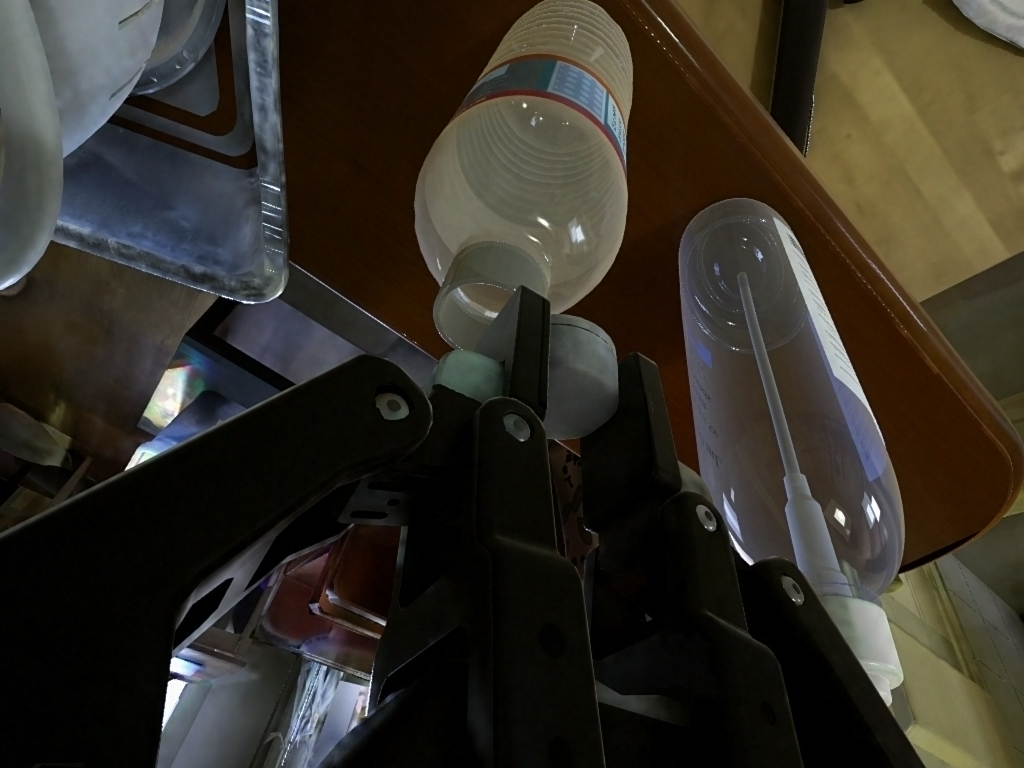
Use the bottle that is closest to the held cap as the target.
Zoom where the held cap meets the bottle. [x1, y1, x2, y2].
[350, 80, 830, 560]
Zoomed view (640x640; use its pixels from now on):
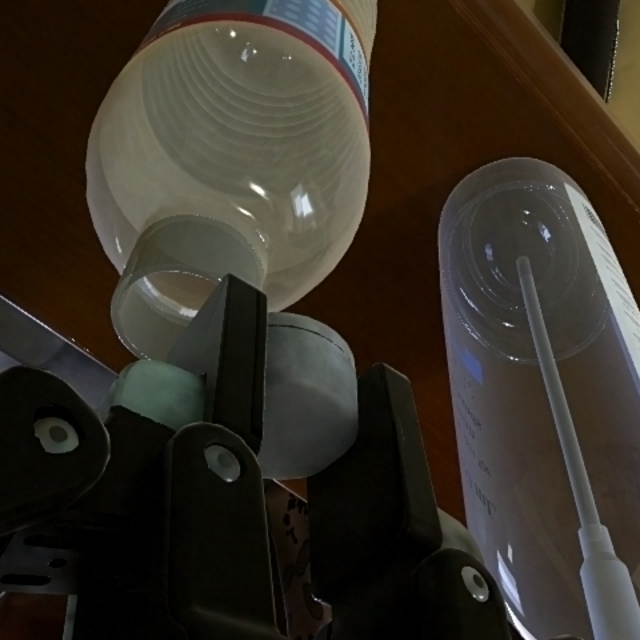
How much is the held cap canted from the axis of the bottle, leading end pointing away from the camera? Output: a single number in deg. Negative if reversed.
1
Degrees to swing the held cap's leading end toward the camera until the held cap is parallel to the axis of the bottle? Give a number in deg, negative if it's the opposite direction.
1
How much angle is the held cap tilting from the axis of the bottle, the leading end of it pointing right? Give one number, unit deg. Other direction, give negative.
-4
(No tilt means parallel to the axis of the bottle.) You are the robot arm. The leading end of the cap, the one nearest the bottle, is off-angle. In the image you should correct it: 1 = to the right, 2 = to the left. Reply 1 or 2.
1
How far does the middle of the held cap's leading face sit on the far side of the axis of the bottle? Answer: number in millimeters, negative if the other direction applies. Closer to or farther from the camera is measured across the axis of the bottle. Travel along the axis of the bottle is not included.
2.2
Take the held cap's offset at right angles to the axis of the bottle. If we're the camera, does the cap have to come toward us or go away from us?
toward us
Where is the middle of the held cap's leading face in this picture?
(278, 369)
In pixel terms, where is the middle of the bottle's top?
(181, 324)
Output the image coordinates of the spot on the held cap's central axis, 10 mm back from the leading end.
(276, 410)
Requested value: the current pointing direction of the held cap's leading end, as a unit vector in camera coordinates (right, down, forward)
[0.09, -0.72, 0.69]
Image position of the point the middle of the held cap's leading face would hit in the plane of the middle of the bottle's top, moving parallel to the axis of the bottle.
(280, 357)
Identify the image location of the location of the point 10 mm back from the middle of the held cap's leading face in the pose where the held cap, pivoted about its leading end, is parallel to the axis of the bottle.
(272, 410)
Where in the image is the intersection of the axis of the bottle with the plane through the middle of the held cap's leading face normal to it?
(177, 336)
